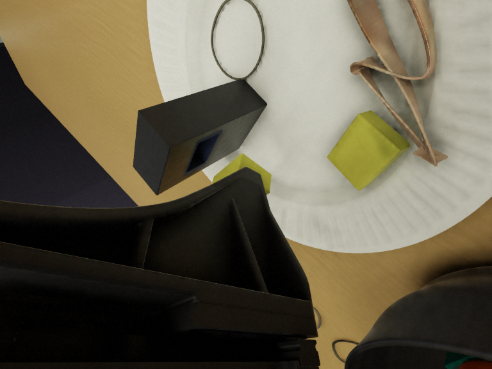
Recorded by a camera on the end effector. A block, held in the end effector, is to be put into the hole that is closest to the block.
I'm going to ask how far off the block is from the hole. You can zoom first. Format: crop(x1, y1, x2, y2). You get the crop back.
crop(170, 110, 270, 210)
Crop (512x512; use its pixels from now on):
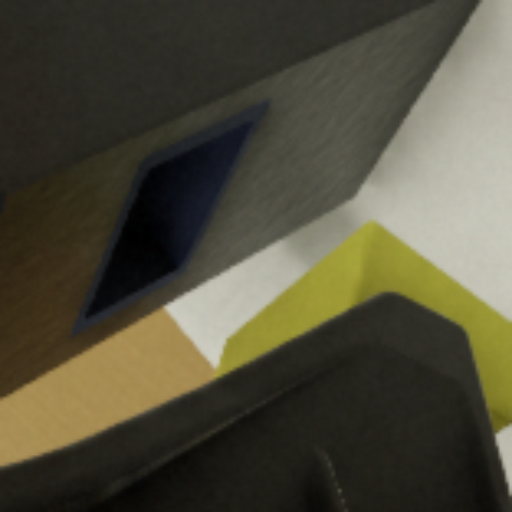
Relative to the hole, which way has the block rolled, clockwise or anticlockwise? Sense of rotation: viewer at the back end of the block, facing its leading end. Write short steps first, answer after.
Across its leading end, its midline runs from [210, 382] to [361, 260]
Matched to the hole, that would run from [216, 365] to [356, 278]
So it's rolled about 10° clockwise
=> Clockwise
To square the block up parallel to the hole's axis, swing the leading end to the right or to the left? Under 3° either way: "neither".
Right
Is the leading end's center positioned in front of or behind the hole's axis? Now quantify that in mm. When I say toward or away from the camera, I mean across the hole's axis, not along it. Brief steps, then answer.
Leading end at [281, 325], hole at [165, 224]
Gap along the axis ≈ 19.4 mm
Pushed straight in, it lands at [178, 207]
Its miss has a component of 4.6 px toward the viewer
Scale that way ≈ 2.69 px/mm
Offset = 4.6 / 2.69 = 1.7 mm
=> 1.7 mm in front
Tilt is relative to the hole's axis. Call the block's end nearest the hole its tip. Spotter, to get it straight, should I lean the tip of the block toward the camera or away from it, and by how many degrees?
Away from the camera, 31°
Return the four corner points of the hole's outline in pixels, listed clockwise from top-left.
[146, 170], [255, 118], [180, 267], [83, 321]
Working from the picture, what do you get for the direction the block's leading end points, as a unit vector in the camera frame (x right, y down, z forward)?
[-0.76, -0.51, -0.41]
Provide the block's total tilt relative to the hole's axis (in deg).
34
